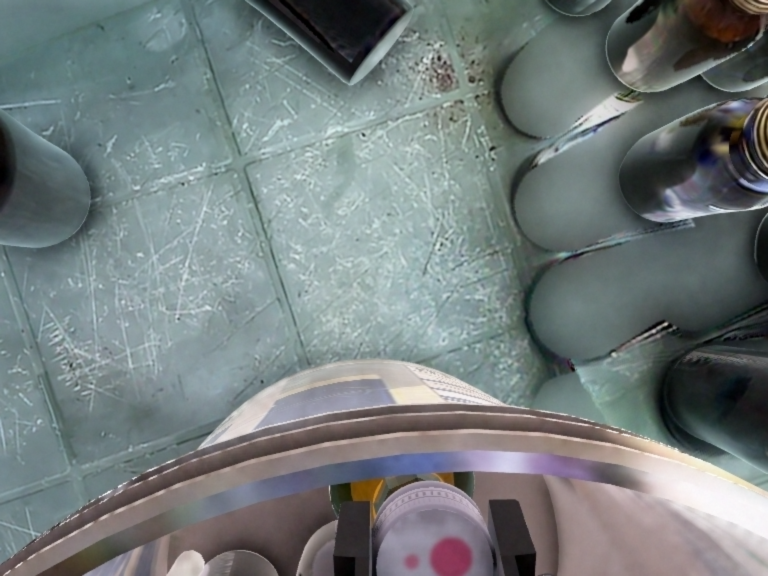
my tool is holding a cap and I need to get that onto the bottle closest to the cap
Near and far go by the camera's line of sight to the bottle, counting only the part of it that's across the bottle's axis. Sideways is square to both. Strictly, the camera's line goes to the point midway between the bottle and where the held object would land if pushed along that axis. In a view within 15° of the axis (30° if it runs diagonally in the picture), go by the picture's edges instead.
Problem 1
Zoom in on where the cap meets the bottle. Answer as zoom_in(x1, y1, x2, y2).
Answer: zoom_in(310, 336, 550, 576)
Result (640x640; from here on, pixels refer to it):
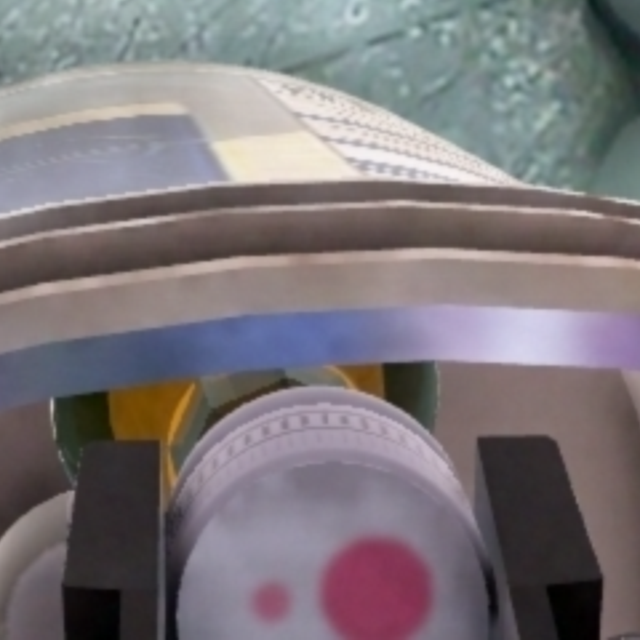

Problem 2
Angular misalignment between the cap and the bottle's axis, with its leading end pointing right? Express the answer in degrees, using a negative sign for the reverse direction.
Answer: 5

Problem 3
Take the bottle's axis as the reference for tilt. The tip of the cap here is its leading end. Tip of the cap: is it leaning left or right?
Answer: Right.

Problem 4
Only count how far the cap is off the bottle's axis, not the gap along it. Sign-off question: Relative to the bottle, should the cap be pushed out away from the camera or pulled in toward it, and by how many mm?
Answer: Out away from the camera, 5 mm

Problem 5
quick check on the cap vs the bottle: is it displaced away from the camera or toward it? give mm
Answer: toward the camera, 5 mm
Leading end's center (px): (317, 539)
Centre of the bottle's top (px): (285, 485)
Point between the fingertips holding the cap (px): (319, 515)
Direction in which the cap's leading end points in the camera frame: [-0.01, -0.01, 1.00]
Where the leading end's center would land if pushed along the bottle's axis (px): (273, 445)
